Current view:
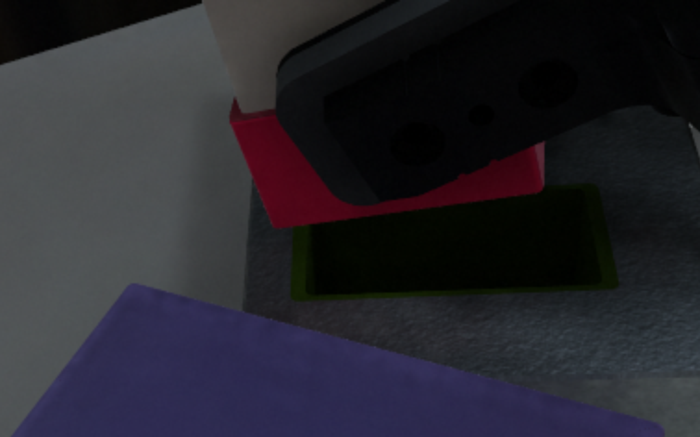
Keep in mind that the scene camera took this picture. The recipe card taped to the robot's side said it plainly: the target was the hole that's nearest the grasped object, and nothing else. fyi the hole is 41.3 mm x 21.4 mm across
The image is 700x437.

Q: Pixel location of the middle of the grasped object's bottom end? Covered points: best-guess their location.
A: (407, 170)

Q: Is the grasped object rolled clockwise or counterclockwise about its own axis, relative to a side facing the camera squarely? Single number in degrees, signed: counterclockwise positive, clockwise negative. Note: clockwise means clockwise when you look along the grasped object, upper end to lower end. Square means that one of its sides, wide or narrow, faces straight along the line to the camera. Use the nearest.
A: -15

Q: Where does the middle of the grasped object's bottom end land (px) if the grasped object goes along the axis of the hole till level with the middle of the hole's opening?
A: (408, 246)

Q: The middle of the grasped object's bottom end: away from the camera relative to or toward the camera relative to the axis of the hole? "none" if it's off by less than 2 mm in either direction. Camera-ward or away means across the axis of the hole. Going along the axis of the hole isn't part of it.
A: none

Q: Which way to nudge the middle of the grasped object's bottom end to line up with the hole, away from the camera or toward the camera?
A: Away

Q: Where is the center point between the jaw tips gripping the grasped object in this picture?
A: (357, 62)

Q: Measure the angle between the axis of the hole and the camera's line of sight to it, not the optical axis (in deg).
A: 49°

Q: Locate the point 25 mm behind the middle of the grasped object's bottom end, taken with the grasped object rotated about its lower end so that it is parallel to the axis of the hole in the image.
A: (405, 10)

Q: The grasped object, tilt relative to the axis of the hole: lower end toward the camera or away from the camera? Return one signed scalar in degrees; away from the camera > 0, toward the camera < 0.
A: +2

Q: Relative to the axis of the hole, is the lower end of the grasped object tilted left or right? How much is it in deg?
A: Right, 13°

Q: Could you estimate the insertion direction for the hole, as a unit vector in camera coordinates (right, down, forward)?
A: [0.12, 0.69, 0.71]

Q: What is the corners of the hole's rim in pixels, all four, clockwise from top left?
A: (308, 201), (583, 188), (603, 284), (305, 295)

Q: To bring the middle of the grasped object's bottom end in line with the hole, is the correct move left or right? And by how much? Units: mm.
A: Right, 5.6 mm

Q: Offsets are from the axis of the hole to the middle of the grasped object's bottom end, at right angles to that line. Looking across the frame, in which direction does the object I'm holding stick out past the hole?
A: To the left.

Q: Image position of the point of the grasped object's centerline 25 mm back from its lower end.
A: (362, 20)

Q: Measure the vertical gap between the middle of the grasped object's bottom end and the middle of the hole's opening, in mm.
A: 13.9 mm

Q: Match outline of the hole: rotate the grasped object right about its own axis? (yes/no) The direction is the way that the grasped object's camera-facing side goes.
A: Yes

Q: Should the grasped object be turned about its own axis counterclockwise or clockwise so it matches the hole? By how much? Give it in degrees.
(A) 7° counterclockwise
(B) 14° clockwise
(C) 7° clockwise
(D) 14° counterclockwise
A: A

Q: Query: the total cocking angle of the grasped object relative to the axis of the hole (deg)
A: 13°
